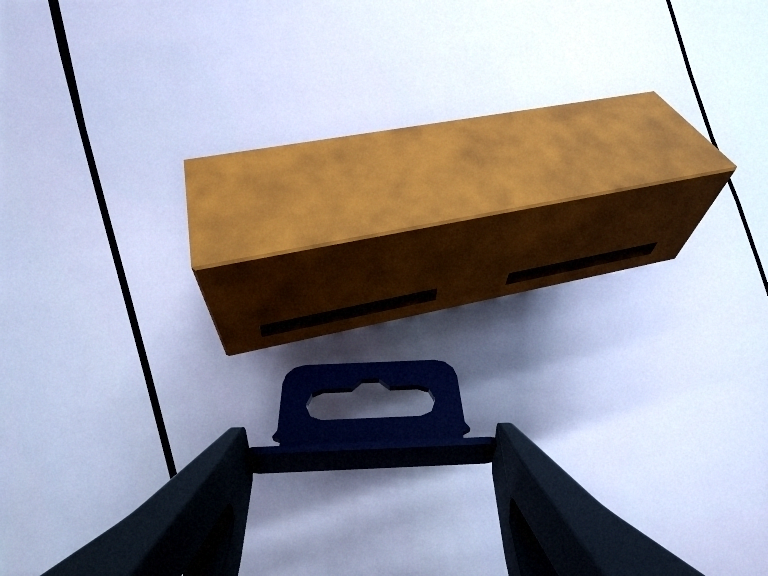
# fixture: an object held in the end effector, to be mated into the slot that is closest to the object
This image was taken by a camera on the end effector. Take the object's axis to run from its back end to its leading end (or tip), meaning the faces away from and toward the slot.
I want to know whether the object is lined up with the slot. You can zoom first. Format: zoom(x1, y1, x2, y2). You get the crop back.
zoom(200, 200, 520, 520)
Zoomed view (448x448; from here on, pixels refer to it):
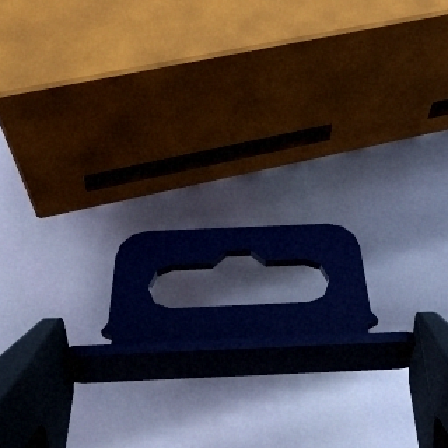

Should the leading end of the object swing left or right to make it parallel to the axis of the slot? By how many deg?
Left, 13 deg

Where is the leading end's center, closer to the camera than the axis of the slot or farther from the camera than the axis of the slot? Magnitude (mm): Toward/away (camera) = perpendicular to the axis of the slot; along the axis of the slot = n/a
Farther, 7.7 mm

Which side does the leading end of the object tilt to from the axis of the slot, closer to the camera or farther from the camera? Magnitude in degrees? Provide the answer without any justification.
Farther, 7 deg

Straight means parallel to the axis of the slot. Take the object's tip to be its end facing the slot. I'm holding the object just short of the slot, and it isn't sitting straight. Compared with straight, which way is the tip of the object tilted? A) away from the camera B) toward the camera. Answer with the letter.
A

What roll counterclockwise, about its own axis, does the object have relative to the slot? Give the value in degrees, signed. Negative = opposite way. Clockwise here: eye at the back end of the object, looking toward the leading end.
1
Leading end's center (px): x=237, y=230
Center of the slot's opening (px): x=211, y=157
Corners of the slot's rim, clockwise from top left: x=82, y=176, x=332, y=123, x=329, y=139, x=86, y=191
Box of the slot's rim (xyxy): [82, 123, 332, 191]
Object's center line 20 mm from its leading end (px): x=240, y=337
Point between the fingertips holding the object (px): x=240, y=345
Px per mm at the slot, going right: 5.8
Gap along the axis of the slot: 10.9 mm
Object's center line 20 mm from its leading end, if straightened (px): x=270, y=337
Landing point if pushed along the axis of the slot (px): x=222, y=179
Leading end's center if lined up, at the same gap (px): x=227, y=209
